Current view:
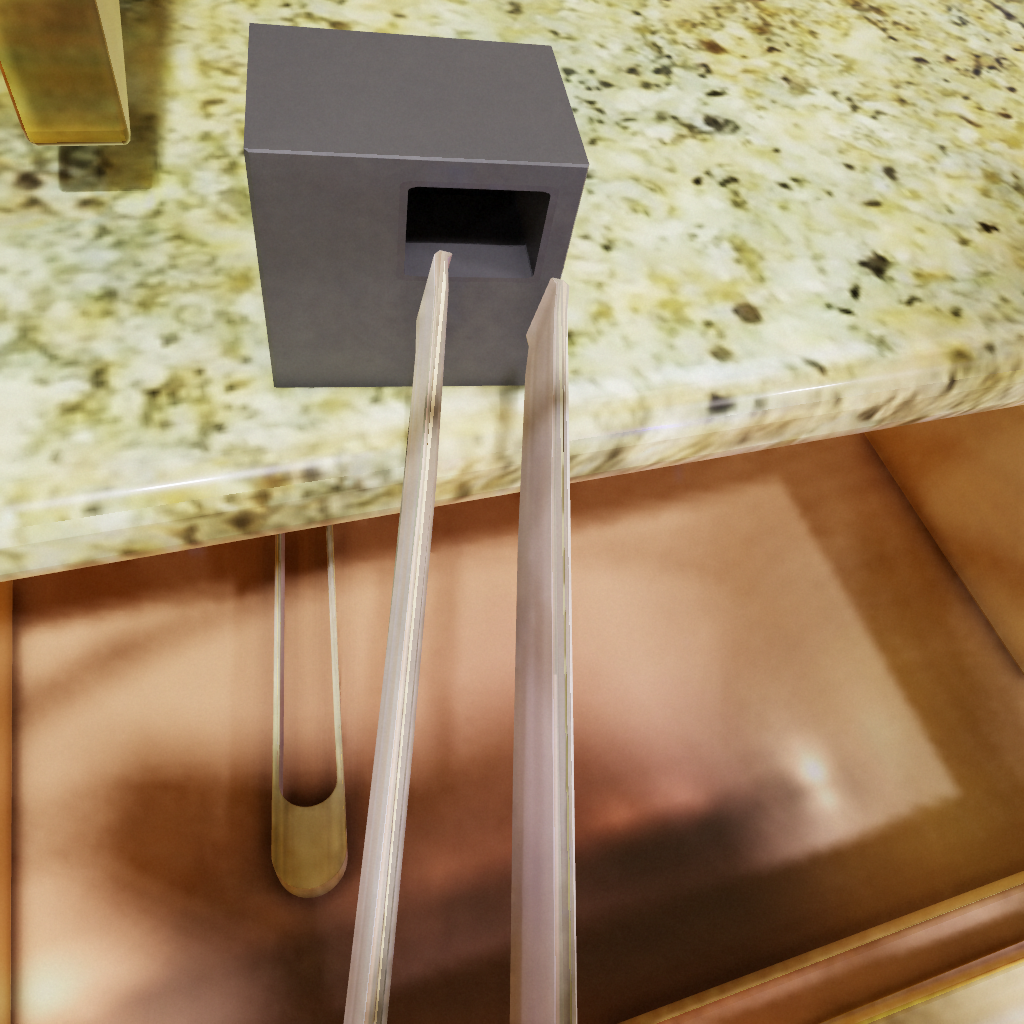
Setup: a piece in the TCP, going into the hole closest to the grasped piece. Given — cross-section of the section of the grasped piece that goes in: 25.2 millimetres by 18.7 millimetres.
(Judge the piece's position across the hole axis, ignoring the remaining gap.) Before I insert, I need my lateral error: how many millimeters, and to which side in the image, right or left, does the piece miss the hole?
0.9 mm, right

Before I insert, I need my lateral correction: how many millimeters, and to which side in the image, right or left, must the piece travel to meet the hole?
0.9 mm, left

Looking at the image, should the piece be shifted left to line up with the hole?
Yes

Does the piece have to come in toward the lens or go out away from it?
out

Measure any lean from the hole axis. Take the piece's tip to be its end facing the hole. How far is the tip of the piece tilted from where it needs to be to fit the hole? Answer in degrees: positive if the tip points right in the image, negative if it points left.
+9.7°

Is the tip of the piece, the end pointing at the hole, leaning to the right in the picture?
Yes

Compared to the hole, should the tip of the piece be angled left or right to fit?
Left.

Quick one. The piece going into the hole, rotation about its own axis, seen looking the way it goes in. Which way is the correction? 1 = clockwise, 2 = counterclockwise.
2

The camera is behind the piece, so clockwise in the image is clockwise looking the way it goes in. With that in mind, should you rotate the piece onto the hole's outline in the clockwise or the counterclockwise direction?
Rotate it in the counterclockwise direction.
